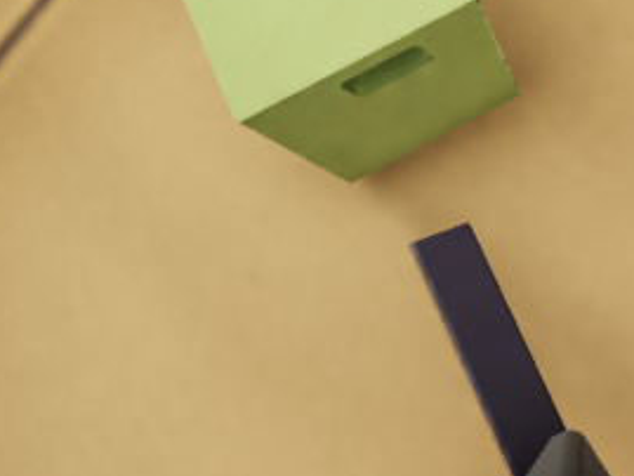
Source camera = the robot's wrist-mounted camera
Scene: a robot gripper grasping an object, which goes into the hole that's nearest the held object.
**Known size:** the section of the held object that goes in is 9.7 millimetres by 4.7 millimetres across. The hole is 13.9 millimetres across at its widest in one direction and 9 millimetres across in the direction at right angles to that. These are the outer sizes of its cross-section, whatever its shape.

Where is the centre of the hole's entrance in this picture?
[387, 72]
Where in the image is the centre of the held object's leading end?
[437, 232]
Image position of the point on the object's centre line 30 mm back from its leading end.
[529, 437]
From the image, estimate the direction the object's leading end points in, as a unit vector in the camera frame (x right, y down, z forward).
[-0.43, -0.86, 0.28]
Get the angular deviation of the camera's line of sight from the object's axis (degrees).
78°
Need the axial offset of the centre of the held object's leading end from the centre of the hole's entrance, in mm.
26 mm
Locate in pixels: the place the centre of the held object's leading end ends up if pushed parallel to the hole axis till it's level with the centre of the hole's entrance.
[363, 75]
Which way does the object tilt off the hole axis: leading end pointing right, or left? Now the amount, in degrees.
Right, 1°
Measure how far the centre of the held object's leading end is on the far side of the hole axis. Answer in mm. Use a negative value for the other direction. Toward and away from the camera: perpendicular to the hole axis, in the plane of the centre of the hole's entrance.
-3
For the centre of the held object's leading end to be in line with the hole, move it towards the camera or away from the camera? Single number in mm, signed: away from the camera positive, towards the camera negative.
3
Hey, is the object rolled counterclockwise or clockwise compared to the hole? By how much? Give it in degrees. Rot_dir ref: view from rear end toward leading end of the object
Clockwise, 26°
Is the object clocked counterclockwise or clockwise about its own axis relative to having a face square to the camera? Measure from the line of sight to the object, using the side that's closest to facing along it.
Clockwise
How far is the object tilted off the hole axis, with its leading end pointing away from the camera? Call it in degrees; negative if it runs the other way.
1
